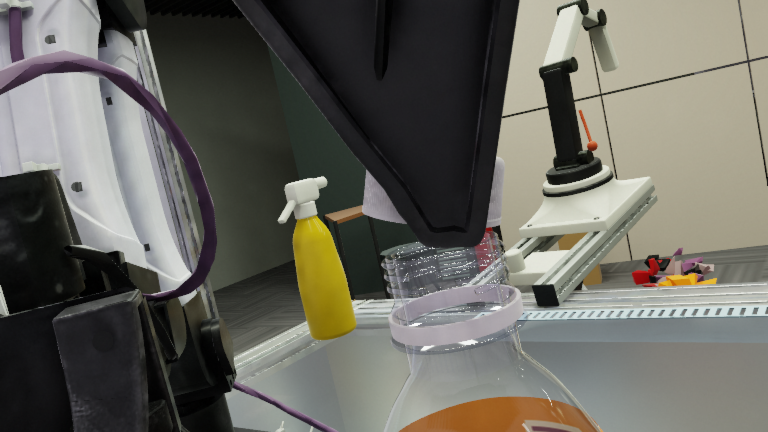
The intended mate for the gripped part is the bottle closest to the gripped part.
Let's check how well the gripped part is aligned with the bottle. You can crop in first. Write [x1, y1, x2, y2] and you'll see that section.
[300, 130, 540, 370]
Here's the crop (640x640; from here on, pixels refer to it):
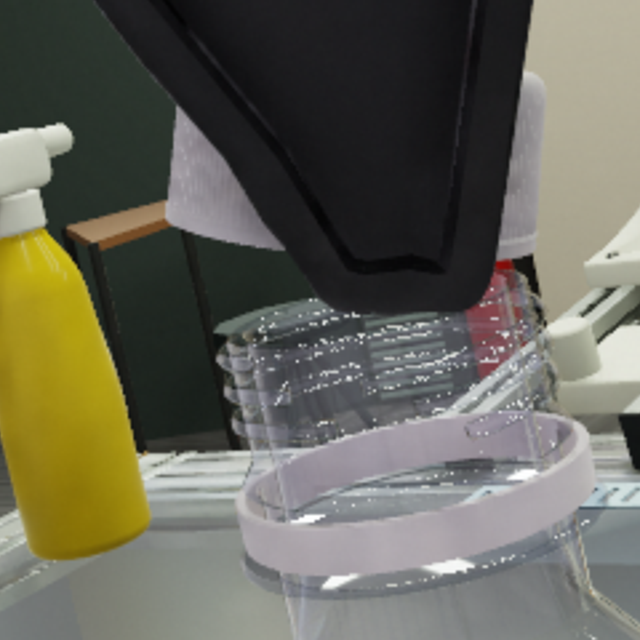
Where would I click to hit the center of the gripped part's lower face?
(349, 230)
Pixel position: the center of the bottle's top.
(368, 308)
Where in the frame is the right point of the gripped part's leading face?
(534, 245)
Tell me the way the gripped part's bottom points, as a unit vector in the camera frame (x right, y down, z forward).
[-0.07, 0.99, 0.14]
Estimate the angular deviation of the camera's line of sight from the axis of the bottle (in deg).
80°
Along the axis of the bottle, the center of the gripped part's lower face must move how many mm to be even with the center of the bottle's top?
7 mm
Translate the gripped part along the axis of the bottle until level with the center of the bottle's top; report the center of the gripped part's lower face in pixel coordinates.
(366, 308)
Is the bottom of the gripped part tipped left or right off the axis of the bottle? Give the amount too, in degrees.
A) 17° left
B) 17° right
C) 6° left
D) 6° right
A
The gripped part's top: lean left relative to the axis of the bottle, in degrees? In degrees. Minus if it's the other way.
-17
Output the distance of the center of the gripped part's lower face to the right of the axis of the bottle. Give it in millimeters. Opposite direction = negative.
0
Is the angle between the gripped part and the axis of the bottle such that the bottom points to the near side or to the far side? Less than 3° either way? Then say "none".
none
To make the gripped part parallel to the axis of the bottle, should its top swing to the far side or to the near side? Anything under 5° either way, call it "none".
none
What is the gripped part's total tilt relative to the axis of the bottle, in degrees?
17°
